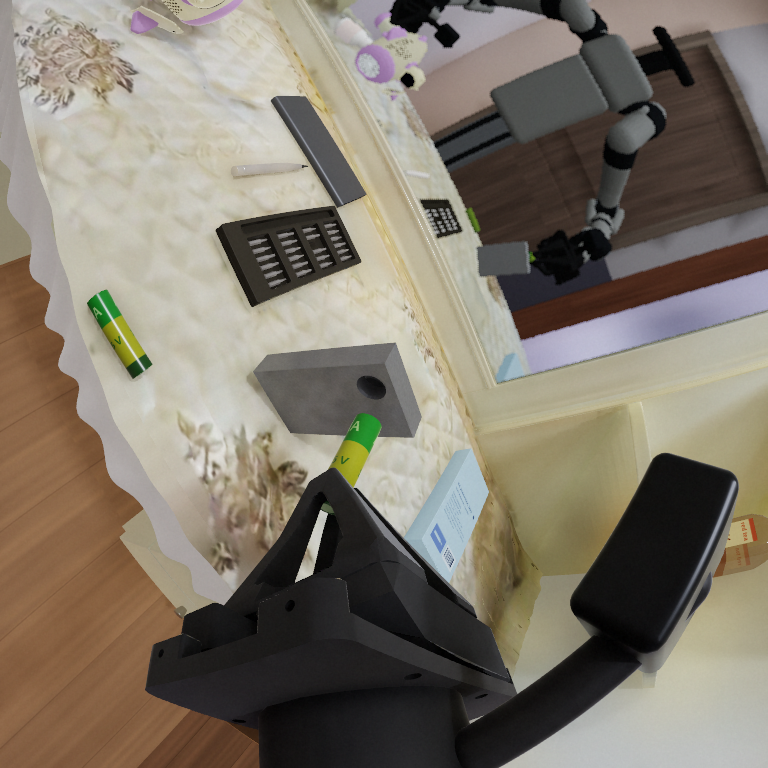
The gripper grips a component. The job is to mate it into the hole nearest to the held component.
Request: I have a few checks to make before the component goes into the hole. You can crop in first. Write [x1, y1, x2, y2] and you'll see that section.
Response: [290, 350, 460, 520]
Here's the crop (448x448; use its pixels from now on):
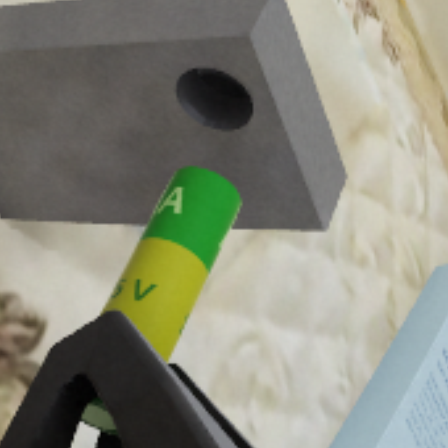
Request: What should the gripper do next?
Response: Swing the component's rear end 5° towards the camera, pivoting on its leading end. Move the component 6.8 mm left and 2.5 mm away from the camera. Then slide it straight in.
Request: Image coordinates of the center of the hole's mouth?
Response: (214, 99)
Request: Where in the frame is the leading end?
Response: (209, 186)
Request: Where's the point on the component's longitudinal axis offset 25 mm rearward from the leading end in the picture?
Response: (156, 292)
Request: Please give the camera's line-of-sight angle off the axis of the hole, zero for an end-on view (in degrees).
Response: 47
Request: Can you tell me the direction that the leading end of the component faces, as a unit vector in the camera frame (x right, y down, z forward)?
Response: [0.35, -0.69, 0.64]
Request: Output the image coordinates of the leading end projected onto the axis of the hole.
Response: (173, 177)
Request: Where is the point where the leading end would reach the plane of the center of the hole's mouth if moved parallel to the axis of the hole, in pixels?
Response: (247, 107)
